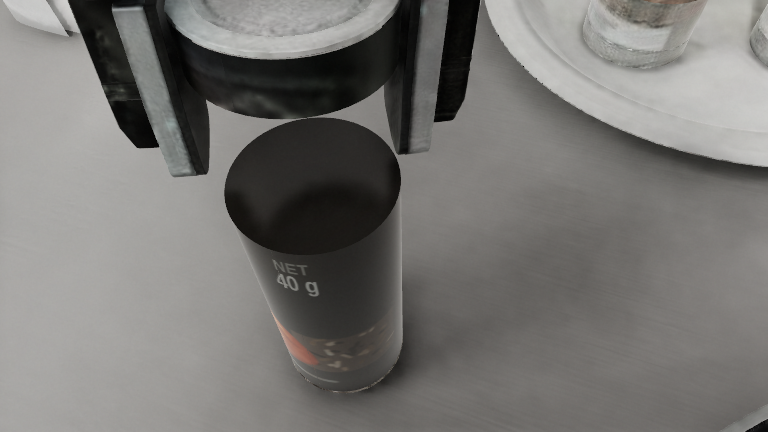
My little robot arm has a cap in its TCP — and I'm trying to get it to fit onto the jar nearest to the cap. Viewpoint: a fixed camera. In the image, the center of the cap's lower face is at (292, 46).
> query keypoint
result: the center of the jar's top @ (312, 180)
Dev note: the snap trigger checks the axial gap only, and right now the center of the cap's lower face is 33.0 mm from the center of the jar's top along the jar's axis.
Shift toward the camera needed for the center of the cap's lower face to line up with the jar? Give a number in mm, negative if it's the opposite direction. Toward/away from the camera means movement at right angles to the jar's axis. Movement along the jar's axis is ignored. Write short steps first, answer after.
Lower end at (292, 46), jar at (312, 180)
Gap along the axis ≈ 33.0 mm
Pushed straight on, it lands at (315, 162)
Its miss has a component of 16.5 px away from the camera
Scale that way ≈ 3.29 px/mm
Offset = 16.5 / 3.29 = 5.0 mm
Answer: +5.0
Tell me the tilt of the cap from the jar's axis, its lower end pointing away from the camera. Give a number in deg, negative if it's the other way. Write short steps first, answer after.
If it were straight, the cap would be seen about 53° from end-on
It's seen about 56° from end-on
Its tail end leans 56 - 53 = 3° away from the camera, so its lower end points toward the camera
Answer: -3
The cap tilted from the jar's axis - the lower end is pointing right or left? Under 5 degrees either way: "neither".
neither
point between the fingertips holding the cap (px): (302, 143)
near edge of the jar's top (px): (327, 253)
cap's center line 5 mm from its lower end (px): (289, 22)
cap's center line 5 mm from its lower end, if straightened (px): (287, 23)
